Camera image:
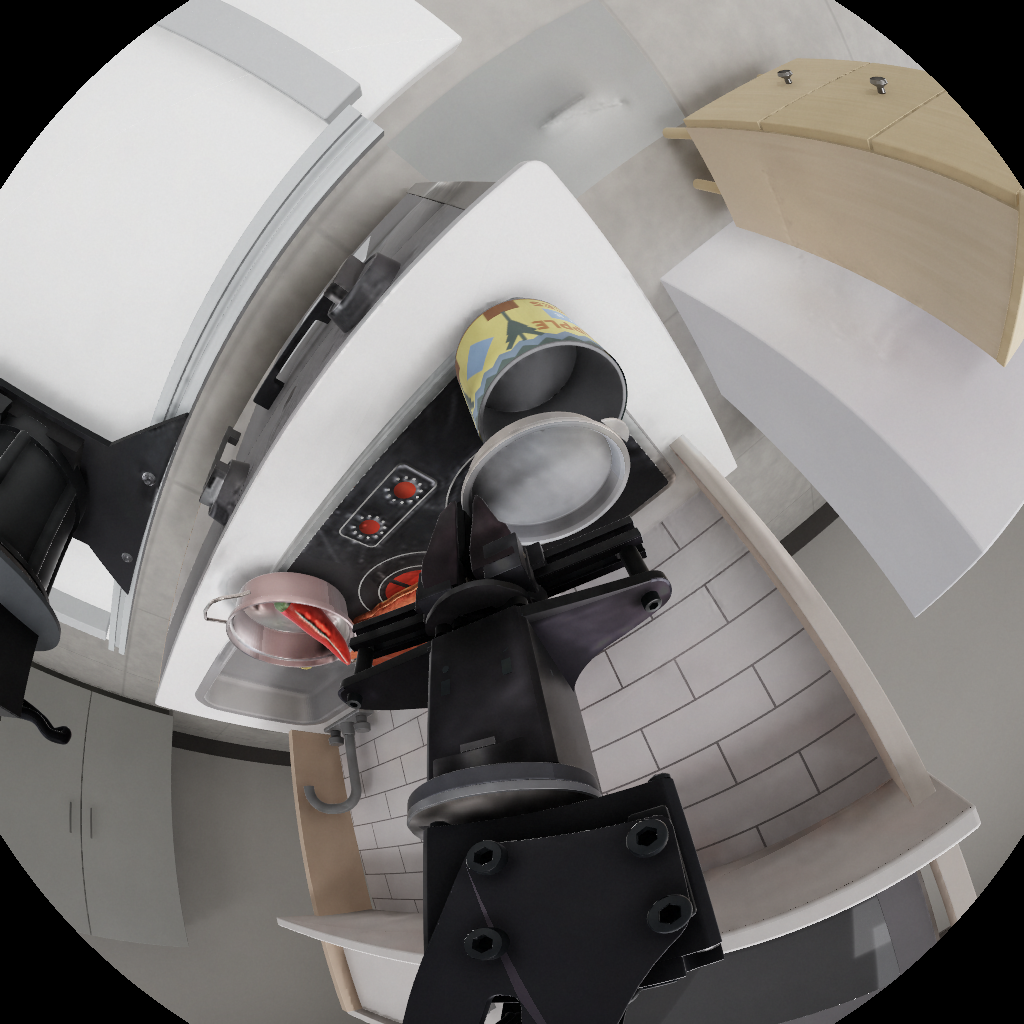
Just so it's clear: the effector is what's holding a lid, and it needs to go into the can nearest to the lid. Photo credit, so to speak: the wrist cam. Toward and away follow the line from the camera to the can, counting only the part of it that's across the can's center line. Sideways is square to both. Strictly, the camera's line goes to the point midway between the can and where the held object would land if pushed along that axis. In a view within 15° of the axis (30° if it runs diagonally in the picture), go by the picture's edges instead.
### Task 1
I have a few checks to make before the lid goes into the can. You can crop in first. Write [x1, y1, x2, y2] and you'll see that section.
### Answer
[370, 260, 680, 570]
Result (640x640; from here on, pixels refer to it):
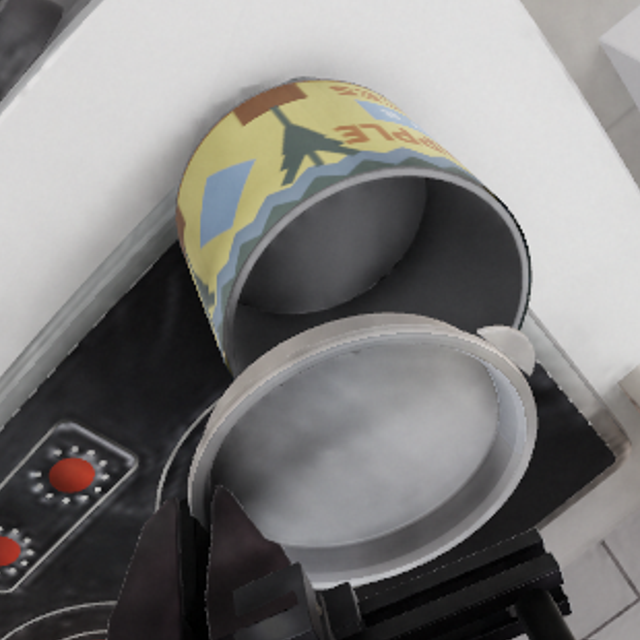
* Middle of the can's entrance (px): (385, 318)
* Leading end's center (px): (355, 440)
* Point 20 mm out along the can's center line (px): (425, 379)
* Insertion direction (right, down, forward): [-0.27, -0.70, 0.66]
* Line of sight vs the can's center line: 39 degrees
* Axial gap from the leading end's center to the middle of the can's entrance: 16.2 mm
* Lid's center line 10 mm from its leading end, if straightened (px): (373, 476)
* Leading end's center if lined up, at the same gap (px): (417, 366)
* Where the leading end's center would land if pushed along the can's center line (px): (329, 388)
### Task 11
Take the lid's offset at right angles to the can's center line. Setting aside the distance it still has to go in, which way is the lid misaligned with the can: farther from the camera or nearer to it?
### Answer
Farther
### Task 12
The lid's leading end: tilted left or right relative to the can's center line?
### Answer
Right
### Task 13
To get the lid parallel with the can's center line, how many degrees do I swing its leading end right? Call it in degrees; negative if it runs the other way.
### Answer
-3
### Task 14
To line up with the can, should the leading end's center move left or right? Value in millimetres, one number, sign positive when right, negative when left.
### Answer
16.3
